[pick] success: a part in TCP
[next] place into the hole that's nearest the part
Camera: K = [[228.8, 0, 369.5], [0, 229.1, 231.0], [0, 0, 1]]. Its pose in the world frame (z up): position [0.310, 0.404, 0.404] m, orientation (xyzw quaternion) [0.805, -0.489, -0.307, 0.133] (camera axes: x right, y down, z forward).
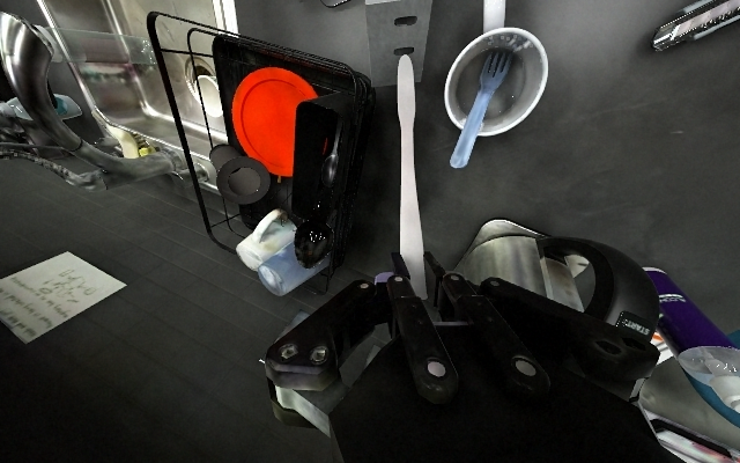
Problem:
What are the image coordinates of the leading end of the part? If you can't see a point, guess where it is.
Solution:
(404, 55)
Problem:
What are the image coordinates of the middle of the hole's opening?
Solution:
(403, 51)
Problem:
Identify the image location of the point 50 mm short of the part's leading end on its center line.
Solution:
(406, 97)
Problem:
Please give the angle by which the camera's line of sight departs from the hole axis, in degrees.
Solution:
33.9 degrees
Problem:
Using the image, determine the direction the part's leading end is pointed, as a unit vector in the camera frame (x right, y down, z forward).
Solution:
[0.02, -0.96, 0.29]
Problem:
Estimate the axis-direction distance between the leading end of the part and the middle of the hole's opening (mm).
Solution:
16 mm
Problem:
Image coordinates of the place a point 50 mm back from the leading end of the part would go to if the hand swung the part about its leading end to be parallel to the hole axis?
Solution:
(411, 95)
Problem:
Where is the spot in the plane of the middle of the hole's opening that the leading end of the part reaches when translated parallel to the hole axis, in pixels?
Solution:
(403, 44)
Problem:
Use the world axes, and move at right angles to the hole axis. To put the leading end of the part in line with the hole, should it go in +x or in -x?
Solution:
-x
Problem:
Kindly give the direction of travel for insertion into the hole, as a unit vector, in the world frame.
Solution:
[0.44, 0.54, -0.72]
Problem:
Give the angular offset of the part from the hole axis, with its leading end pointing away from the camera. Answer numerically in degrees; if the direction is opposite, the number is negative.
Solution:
-1.0
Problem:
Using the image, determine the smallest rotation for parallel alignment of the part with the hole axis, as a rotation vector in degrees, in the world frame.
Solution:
[3, 2, 3]
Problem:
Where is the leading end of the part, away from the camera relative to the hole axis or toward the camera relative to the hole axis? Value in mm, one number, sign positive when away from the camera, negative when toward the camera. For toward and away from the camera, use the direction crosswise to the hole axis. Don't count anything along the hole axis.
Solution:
-7
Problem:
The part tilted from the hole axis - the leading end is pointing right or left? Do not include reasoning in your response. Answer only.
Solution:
Right
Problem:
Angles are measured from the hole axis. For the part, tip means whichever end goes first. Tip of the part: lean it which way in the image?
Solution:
Left
